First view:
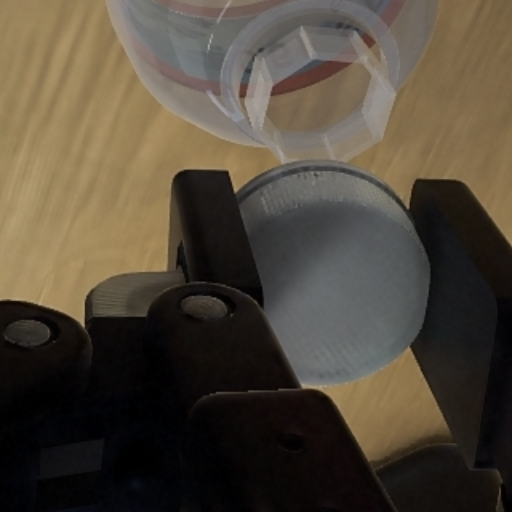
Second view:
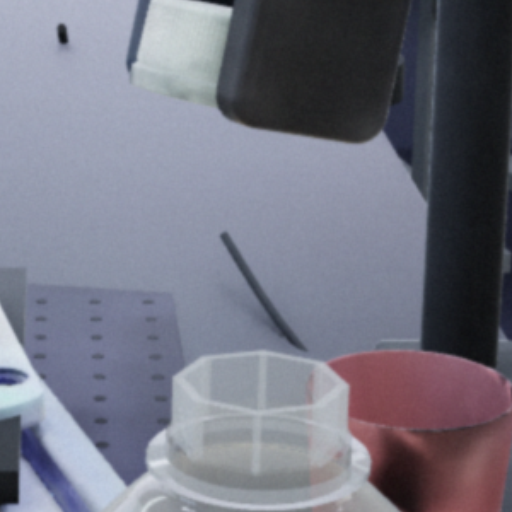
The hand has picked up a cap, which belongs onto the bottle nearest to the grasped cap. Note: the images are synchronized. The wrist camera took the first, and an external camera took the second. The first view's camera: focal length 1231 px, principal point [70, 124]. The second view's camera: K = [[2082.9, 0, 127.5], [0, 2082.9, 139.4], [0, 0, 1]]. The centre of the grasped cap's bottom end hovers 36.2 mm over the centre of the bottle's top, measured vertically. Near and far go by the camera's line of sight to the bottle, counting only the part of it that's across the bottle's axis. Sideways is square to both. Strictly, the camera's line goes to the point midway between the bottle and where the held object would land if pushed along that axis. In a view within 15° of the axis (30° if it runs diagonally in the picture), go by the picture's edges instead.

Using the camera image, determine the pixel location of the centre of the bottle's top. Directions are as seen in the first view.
[324, 112]
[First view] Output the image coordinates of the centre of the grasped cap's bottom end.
[311, 255]
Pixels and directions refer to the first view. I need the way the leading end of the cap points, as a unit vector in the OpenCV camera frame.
[0.02, -0.34, 0.94]
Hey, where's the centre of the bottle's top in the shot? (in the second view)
[260, 381]
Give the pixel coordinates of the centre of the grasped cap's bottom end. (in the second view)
[233, 104]
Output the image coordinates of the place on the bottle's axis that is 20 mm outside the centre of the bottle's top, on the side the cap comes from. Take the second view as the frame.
[264, 239]
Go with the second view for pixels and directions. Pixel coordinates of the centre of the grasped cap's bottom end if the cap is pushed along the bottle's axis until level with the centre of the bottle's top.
[226, 356]
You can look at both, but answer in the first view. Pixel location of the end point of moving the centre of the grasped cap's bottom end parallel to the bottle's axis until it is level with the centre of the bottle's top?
[263, 114]
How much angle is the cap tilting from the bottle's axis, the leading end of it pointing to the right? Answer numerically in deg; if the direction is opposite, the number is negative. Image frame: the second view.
-10
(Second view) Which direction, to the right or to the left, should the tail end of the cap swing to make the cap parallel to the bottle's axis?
left
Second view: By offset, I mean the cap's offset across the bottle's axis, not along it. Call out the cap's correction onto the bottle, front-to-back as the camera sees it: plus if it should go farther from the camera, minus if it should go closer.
-8.8 mm
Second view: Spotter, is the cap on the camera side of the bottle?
No
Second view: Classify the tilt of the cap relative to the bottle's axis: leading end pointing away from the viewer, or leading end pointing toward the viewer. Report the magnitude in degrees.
10° toward
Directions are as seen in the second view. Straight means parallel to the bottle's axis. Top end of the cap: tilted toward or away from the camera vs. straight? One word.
away
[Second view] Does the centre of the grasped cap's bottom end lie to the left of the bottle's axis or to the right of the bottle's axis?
left
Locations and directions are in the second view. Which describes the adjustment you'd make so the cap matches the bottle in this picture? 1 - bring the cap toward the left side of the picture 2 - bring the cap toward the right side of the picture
2
